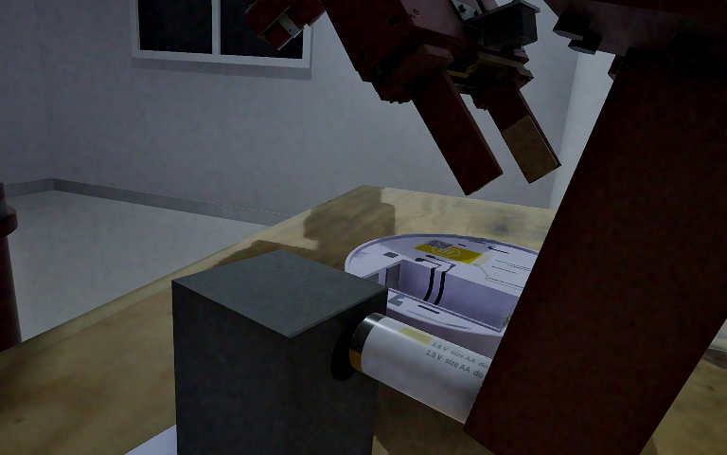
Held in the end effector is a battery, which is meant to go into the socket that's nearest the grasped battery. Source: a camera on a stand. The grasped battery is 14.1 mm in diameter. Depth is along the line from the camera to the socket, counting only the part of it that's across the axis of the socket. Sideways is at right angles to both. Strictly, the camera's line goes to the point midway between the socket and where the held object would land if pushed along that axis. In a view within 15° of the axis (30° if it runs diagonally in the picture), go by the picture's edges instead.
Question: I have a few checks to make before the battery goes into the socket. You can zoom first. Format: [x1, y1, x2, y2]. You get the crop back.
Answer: [280, 210, 500, 430]
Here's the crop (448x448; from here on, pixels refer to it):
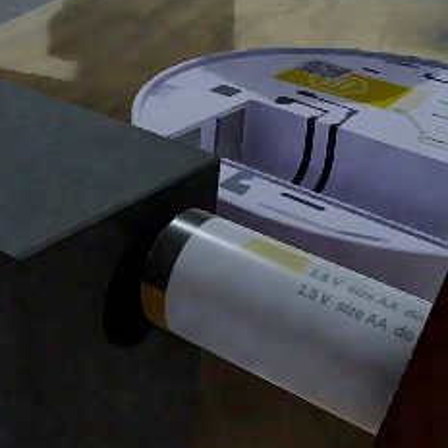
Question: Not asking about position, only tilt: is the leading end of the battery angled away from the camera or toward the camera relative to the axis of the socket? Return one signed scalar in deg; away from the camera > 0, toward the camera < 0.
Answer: -1
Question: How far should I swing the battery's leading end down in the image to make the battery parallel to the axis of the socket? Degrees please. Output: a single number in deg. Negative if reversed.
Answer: 1
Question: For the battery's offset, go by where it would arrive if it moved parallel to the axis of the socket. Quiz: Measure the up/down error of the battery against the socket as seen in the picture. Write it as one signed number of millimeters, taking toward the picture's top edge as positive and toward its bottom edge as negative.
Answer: +3.9 mm
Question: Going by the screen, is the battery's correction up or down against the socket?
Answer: The correction is down on the screen.
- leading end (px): [173, 263]
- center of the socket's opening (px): [143, 287]
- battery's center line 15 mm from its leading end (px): [285, 314]
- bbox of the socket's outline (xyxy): [102, 226, 180, 348]
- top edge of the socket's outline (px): [169, 228]
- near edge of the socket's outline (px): [113, 274]
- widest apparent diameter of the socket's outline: 131 px
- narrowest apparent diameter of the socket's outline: 63 px
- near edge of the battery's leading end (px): [147, 251]
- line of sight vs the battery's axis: 63°
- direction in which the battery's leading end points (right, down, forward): [-0.81, -0.24, 0.53]
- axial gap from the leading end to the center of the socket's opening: 3.0 mm
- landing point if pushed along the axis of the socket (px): [153, 255]
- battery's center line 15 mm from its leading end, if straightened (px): [285, 312]
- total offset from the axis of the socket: 4.0 mm
